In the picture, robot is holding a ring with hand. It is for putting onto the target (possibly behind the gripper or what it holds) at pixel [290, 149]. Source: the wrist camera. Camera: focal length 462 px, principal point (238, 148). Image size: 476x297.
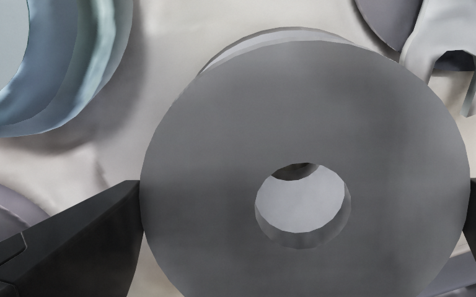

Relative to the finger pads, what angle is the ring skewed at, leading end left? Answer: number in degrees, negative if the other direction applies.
0
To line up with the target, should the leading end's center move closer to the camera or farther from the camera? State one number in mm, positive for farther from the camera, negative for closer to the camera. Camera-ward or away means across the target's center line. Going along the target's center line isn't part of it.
3.8
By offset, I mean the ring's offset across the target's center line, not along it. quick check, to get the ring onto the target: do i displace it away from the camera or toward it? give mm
away from the camera, 3.8 mm
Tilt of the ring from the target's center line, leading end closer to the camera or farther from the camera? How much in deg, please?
farther, 3°
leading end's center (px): (299, 193)
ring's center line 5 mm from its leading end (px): (301, 202)
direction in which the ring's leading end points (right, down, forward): [0.02, -0.34, 0.94]
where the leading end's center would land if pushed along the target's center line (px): (286, 139)
